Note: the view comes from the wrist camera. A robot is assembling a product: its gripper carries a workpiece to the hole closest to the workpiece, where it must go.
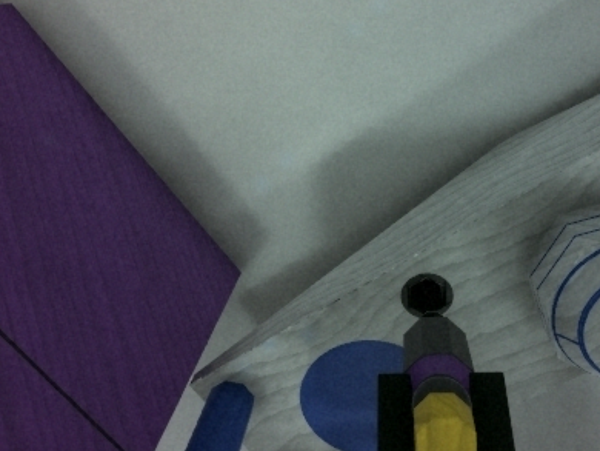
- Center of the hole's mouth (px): (426, 296)
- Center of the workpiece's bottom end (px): (432, 321)
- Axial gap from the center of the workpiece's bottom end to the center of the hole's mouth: 0.89 cm
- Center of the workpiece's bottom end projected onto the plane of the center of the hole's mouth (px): (429, 303)

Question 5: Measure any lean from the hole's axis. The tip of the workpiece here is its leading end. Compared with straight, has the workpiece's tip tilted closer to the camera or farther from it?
Farther from the camera.

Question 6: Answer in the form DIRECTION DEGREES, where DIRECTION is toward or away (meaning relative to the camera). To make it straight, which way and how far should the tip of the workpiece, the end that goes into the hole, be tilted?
toward 10

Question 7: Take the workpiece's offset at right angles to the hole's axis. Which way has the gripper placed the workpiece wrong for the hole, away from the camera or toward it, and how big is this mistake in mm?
Away from the camera, 2.2 mm.

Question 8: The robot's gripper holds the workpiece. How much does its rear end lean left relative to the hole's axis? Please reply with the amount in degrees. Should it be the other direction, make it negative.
+1

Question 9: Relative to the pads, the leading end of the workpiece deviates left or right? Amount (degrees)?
0°

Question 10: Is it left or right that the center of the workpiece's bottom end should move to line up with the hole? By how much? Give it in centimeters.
Left, 0.04 cm
